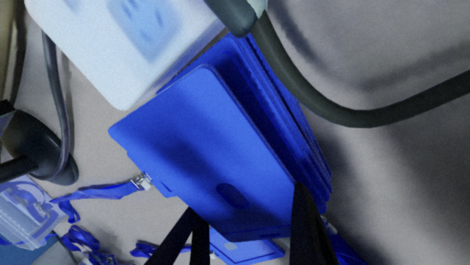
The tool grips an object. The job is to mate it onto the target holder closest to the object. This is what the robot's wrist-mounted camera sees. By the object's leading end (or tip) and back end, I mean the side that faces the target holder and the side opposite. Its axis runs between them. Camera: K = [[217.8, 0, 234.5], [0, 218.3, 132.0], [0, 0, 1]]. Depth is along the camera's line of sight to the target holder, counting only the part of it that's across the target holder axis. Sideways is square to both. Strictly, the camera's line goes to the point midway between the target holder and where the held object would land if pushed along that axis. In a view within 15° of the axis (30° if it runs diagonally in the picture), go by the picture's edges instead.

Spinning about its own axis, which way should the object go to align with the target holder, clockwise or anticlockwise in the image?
It should go anticlockwise.
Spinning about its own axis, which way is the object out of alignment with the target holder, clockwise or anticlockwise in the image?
It's out clockwise.
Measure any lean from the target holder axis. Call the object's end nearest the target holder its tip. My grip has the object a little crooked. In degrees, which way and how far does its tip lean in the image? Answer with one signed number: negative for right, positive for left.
11°
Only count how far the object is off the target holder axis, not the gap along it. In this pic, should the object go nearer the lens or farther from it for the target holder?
Farther
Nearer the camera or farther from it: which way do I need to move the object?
Farther from it.
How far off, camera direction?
4 mm too close to the camera.
